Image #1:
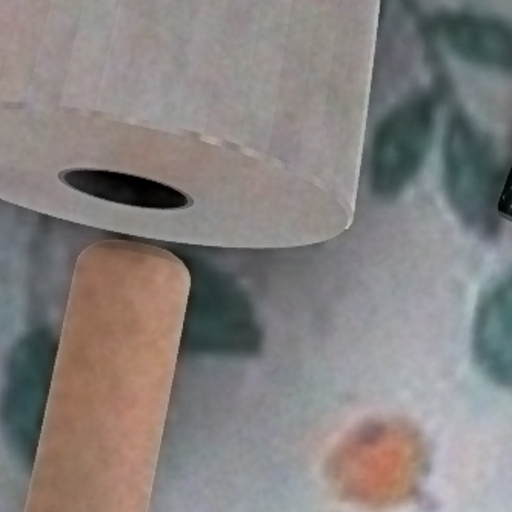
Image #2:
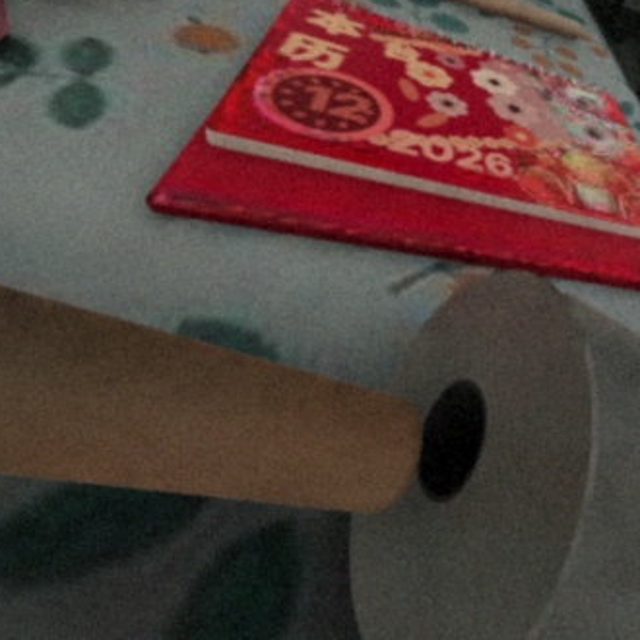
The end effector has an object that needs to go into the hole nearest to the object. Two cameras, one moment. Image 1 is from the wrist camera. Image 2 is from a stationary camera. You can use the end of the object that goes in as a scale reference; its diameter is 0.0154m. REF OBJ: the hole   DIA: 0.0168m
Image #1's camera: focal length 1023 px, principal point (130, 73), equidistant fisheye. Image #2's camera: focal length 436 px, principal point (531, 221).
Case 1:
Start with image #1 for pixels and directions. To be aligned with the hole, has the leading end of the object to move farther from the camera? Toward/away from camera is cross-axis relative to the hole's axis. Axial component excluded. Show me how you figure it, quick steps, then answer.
Image #1: leading end at (139, 242), hole at (125, 190)
Image #2: leading end at (407, 456), hole at (450, 436)
Let g be the gap along the axis, d the offset away from image #1's camera, and s the offset to the right in image #1
s ≈ 3.2 mm
In image #1 it looks 6.6 mm out along the axis: 0.97 g + 0.23 d = 6.6
In image #2 it looks 4.0 mm across the axis (down is positive): 0.47 d + 0.88 s = 4.0
Solving: g = 6.2 mm, d = 2.5 mm
So: no
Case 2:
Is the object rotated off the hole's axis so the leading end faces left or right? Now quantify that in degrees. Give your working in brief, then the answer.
Leading end at (139, 242)
20 mm back along its center line: (110, 389)
If it were straight, that would be at (109, 389)
The difference has a component of 1.4 px right
At about 7.69 px/mm, that's 1.4 / 7.69 = 0.2 mm
Its rear end leans asin(0.2 / 20) = 1° that way, so its leading end points left
So: left, 1 degree
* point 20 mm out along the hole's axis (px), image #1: (94, 337)
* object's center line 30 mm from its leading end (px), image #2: (188, 413)
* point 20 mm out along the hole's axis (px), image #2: (335, 408)
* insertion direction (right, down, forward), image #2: [0.70, 0.47, 0.54]
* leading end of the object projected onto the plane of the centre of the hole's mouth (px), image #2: (440, 463)
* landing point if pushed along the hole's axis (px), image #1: (147, 199)
